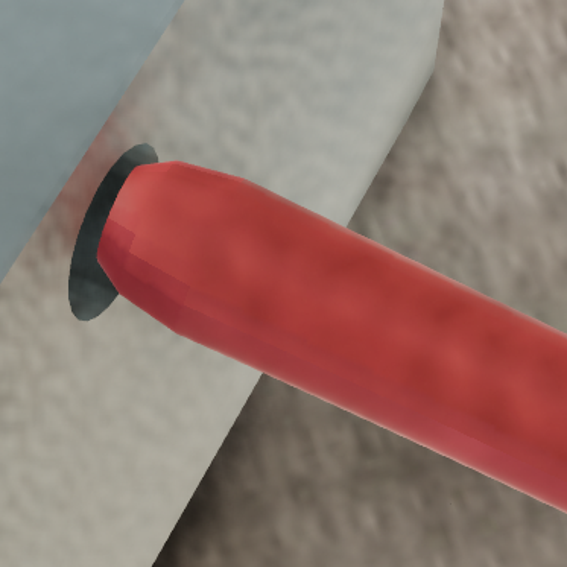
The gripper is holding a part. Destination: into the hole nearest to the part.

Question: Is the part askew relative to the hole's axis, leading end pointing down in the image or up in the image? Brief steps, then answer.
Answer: Leading end at [118, 212]
30 mm back along its center line: [417, 359]
If it were straight, that would be at [423, 339]
The difference has a component of 21.4 px down in the image
At about 11.75 px/mm, that's 21.4 / 11.75 = 1.8 mm
Its rear end leans asin(1.8 / 30) = 3° that way, so its leading end points up in the image
Final answer: up
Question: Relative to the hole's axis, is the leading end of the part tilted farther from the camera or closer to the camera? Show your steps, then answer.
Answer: If it were straight, the part would be seen about 69° from end-on
It's seen about 80° from end-on
Its rear end leans 80 - 69 = 11° farther from the camera, so its leading end points closer to the camera
Final answer: closer
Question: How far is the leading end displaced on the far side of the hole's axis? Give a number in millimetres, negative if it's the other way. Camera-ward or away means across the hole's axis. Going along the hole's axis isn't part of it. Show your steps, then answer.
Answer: Leading end at [118, 212], hole at [115, 234]
Gap along the axis ≈ 1.8 mm
Pushed straight in, it lands at [100, 205]
Its miss has a component of 24.2 px closer to the camera
Scale that way ≈ 3.96 px/mm
Offset = 24.2 / 3.96 = 6.1 mm
Final answer: -6.1
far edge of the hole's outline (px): [144, 245]
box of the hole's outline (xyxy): [68, 143, 159, 321]
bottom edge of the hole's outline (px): [82, 321]
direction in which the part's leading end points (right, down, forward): [-0.89, -0.45, 0.03]
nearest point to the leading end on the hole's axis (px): [132, 241]
